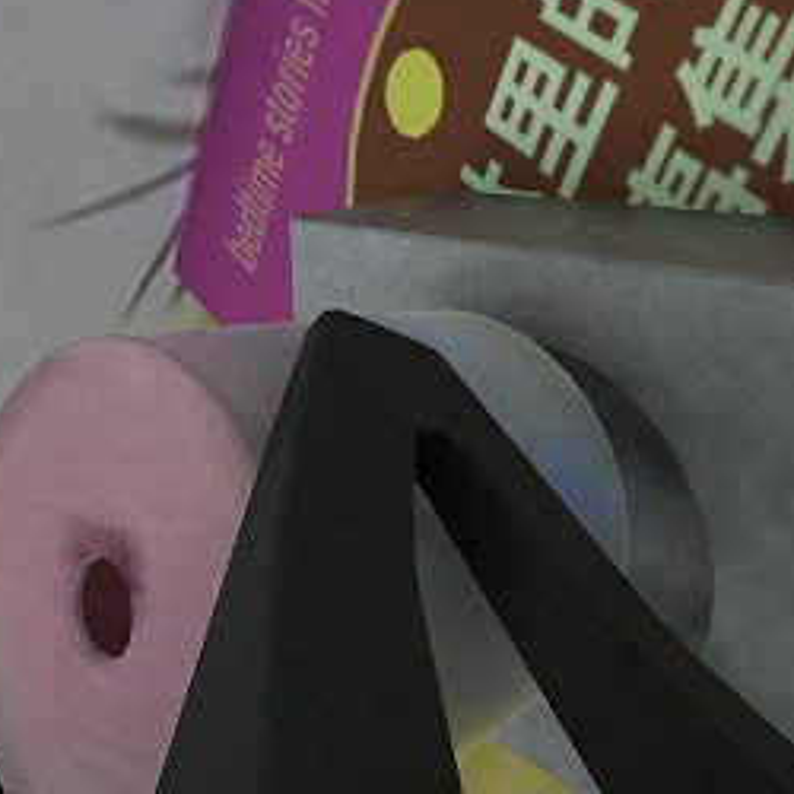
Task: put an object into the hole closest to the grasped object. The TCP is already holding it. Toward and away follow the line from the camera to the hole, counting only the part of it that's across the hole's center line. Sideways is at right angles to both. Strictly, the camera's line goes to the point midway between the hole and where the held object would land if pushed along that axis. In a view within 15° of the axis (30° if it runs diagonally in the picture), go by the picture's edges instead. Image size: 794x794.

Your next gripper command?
Swing the object's back end 4° toward the bottom of the picture and 12° to the far side, pivoting on its leading end. Move the object 7.4 mm toward the bottom of the picture. Then push it straight in.
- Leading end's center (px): [455, 499]
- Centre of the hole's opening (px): [540, 521]
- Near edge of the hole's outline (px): [675, 455]
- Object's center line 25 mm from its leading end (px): [329, 538]
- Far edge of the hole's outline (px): [435, 573]
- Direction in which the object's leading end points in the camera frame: [0.63, 0.09, 0.77]
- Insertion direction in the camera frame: [0.73, -0.09, 0.68]
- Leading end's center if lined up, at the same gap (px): [485, 553]
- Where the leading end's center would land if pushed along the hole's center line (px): [512, 471]
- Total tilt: 13°
